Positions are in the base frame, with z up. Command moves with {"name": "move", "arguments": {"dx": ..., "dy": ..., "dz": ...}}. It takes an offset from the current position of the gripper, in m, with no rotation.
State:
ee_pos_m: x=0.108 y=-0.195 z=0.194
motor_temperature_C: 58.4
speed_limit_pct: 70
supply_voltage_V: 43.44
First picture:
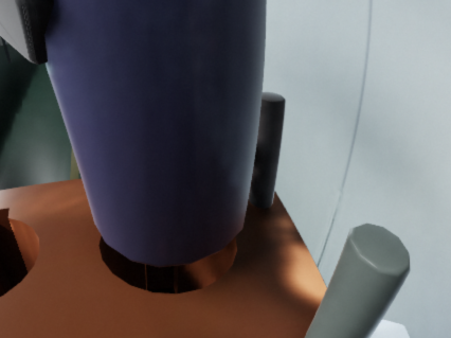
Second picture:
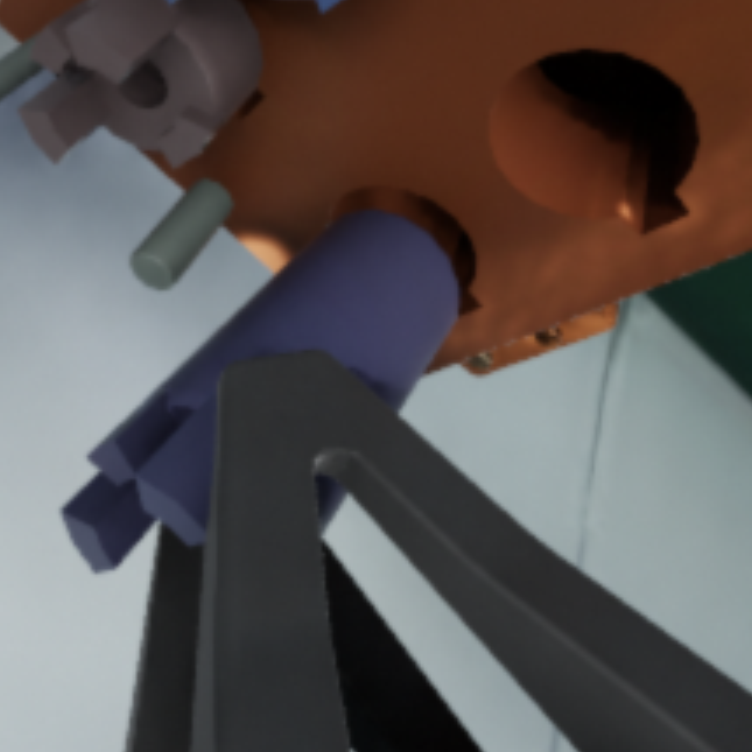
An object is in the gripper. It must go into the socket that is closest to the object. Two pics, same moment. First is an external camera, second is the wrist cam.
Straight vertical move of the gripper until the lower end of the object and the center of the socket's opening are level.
{"name": "move", "arguments": {"dx": 0.000, "dy": 0.000, "dz": -0.008}}
